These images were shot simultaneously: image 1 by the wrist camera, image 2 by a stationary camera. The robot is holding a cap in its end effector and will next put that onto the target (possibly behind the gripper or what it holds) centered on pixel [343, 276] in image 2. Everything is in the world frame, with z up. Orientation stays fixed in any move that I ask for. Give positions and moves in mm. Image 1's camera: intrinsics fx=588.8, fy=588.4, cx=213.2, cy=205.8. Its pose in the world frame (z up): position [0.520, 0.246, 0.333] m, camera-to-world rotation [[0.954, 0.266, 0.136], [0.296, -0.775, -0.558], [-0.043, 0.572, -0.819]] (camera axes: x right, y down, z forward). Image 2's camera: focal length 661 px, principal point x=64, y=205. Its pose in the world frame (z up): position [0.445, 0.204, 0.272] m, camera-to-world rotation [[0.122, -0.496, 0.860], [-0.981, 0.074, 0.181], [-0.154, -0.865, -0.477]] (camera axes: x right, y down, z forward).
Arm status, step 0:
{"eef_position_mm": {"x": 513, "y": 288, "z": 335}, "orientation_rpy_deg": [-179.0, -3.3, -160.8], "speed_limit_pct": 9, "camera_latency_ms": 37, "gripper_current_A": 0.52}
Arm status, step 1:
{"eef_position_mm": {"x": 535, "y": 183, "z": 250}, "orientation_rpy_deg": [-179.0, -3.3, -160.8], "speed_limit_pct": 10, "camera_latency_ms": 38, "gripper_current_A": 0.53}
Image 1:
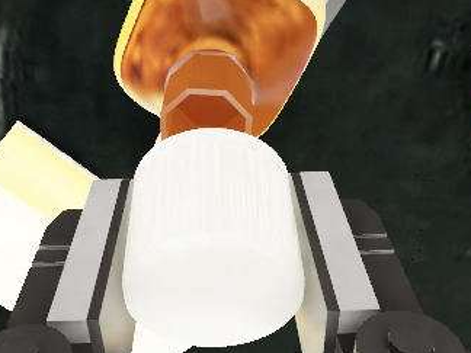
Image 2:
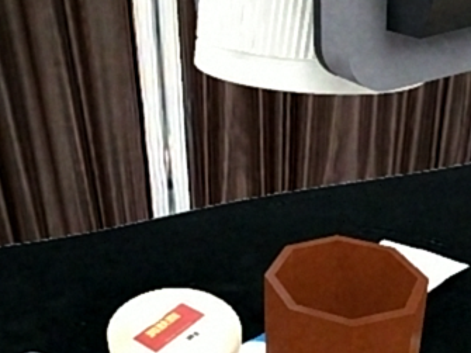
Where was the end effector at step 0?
{"x": 513, "y": 288, "z": 335}

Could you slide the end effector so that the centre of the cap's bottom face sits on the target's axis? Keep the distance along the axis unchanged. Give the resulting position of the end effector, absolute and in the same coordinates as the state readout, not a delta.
{"x": 534, "y": 177, "z": 250}

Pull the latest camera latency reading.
38 ms
